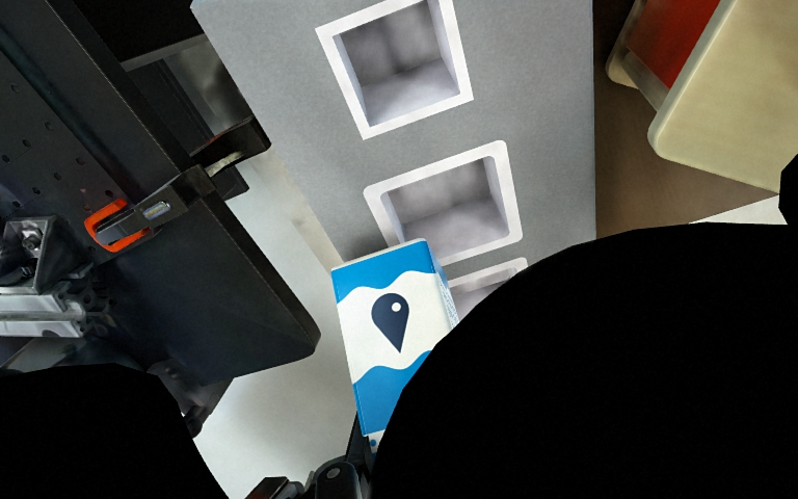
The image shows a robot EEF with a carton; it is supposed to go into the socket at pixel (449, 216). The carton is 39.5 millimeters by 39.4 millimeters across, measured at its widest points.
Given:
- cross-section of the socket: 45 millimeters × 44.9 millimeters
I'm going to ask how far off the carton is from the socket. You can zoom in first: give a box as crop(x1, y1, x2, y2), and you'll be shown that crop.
crop(220, 70, 580, 430)
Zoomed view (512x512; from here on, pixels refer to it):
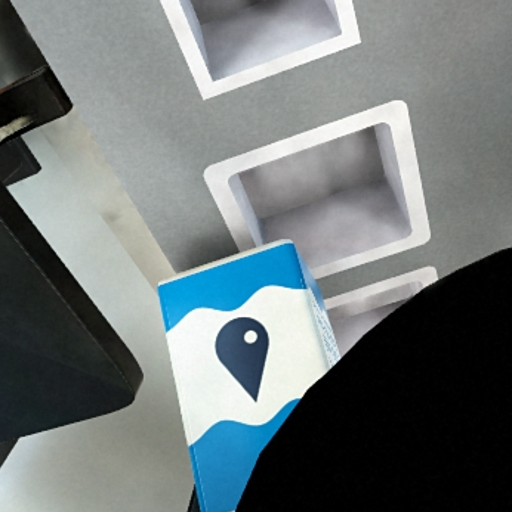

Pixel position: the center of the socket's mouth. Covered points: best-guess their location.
(325, 208)

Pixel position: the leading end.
(241, 280)

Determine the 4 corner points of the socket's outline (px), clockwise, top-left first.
(225, 177), (389, 119), (413, 235), (272, 282)

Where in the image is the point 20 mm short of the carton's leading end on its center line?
(256, 343)

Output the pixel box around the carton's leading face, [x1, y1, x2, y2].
[154, 232, 316, 319]

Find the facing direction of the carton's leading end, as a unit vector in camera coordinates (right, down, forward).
[-0.23, -0.87, 0.44]

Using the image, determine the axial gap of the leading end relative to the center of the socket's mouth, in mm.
6

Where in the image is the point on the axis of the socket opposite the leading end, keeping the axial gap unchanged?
(330, 223)

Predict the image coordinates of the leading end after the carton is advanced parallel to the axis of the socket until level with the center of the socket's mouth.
(238, 265)

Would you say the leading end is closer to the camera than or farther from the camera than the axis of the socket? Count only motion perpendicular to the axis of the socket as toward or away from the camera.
farther

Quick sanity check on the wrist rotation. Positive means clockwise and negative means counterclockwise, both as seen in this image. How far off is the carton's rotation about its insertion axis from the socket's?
-2°

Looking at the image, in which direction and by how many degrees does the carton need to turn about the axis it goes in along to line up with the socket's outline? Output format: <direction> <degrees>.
clockwise 2

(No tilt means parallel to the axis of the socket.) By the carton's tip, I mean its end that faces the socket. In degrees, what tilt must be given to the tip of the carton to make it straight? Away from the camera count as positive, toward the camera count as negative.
+19°

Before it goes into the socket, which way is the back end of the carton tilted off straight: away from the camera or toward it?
The back end is tilted 19° away from the camera.

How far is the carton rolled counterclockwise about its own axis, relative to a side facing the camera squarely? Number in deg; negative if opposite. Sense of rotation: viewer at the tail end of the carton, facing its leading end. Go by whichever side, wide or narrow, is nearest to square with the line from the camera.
11

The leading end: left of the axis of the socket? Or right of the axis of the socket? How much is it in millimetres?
29 mm left

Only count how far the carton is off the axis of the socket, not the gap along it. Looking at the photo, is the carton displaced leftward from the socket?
Yes

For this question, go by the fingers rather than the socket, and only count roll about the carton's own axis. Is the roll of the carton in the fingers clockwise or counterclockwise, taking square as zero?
counterclockwise
